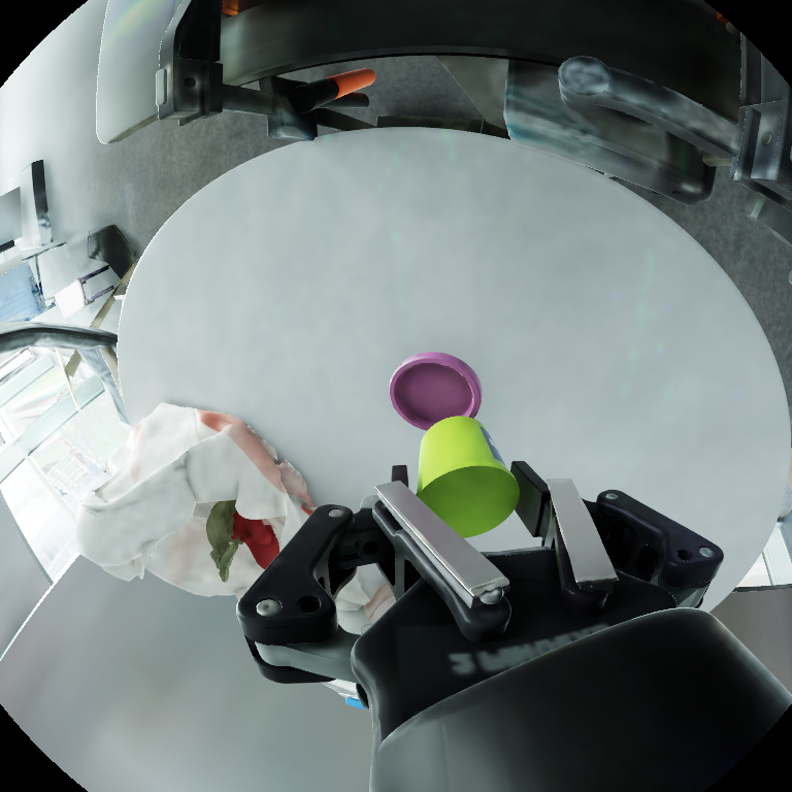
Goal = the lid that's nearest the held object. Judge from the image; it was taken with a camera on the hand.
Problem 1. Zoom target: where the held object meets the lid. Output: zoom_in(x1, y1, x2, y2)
zoom_in(340, 310, 600, 570)
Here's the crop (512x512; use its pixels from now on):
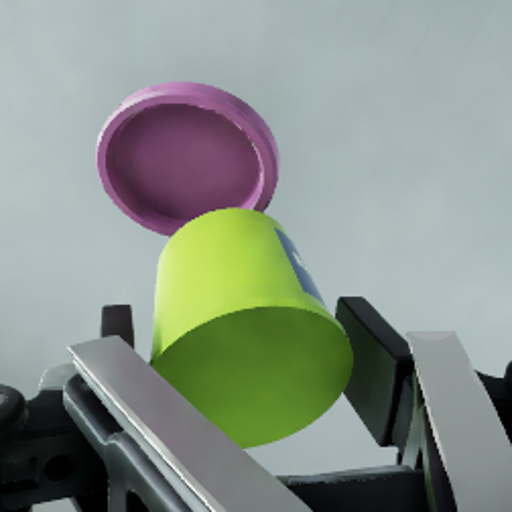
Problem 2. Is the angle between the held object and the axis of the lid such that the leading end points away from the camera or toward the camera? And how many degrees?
11.5 degrees away
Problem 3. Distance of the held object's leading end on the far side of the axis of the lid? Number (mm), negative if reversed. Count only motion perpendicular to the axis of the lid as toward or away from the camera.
18
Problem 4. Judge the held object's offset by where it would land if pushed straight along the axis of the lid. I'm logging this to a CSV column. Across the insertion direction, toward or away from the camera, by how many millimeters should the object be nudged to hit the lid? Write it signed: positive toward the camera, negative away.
18
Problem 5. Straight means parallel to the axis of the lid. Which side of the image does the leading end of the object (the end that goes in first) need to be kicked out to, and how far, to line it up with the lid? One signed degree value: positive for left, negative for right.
-17.7°
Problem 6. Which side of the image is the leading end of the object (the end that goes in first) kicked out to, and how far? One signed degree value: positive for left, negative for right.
17.7°
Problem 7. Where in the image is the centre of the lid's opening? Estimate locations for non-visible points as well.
(182, 171)
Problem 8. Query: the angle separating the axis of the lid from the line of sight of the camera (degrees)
36.1
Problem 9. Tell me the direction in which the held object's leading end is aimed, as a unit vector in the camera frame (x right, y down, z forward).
[-0.01, -0.45, 0.89]
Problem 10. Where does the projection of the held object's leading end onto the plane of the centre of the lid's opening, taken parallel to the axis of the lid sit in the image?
(231, 244)
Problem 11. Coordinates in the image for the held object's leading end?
(225, 262)
